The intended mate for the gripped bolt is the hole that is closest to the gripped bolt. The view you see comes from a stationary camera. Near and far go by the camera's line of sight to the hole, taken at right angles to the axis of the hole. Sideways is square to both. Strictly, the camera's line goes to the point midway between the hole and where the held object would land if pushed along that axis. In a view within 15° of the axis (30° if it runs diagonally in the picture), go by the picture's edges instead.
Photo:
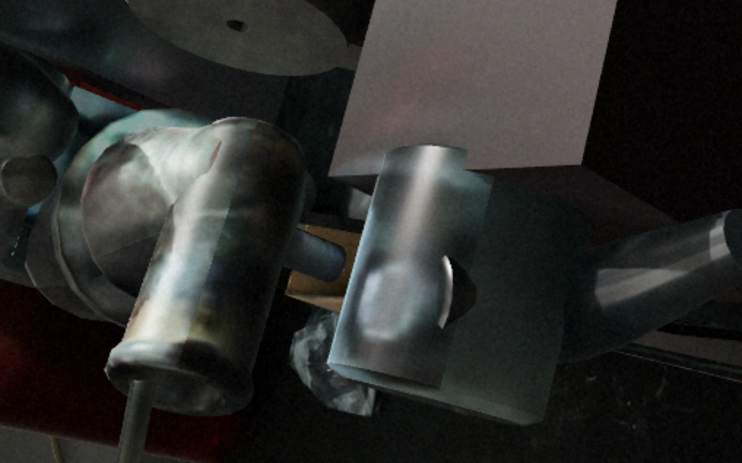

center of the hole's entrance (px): [238, 26]
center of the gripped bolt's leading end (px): [144, 380]
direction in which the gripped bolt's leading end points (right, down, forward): [0.08, -0.94, 0.33]
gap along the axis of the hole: 71.7 mm
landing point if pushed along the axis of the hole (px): [247, 28]
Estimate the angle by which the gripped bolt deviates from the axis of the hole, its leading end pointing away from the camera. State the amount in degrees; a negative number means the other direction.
-2
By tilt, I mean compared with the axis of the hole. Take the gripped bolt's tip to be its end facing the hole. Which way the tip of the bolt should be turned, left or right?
It should be turned to the right.
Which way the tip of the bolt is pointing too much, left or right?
It points too much to the left.
